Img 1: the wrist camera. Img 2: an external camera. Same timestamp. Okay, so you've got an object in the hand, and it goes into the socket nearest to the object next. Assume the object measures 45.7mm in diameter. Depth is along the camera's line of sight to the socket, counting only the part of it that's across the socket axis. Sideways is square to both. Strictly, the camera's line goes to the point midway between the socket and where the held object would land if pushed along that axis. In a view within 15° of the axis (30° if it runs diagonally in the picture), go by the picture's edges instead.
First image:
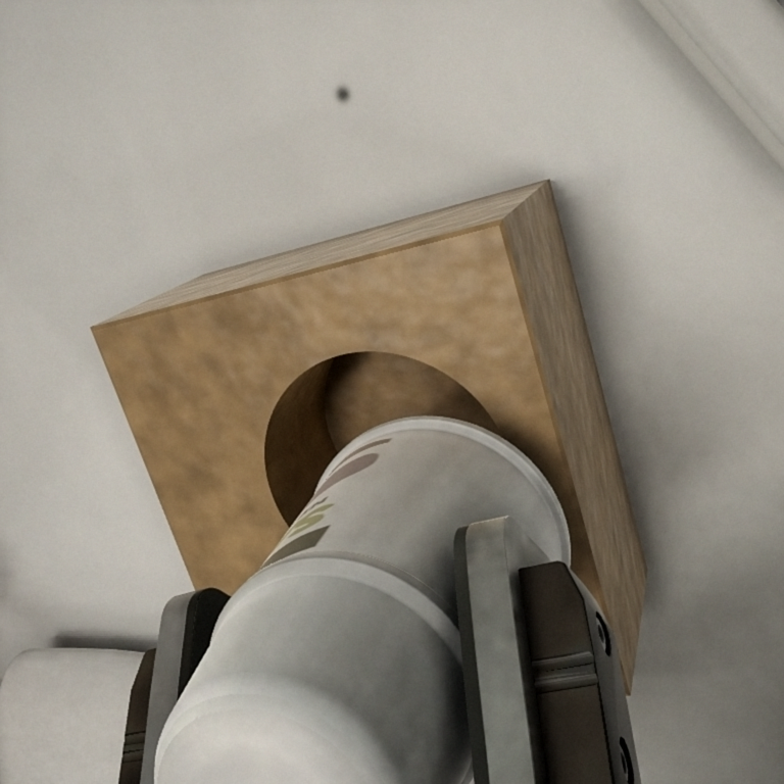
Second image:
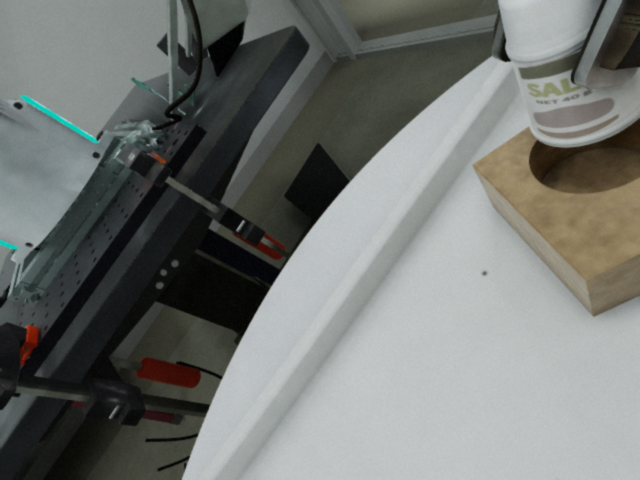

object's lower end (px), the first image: (437,542)
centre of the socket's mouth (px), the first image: (384,477)
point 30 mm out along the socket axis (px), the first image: (323,558)
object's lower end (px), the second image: (586,106)
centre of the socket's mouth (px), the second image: (590,148)
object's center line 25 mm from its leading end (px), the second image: (573,65)
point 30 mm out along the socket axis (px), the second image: (585,101)
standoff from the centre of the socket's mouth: 12.7 mm
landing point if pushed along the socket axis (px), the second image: (589,125)
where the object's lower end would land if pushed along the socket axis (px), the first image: (456,508)
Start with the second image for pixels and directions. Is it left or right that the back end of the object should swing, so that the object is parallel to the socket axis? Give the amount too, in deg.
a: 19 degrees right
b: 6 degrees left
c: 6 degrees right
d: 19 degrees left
c
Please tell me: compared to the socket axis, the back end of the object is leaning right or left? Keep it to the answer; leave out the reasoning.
left
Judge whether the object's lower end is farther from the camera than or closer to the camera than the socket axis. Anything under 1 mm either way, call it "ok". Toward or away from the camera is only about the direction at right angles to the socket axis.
farther
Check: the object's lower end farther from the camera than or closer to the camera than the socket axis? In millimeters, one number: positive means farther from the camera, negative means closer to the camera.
+14.6
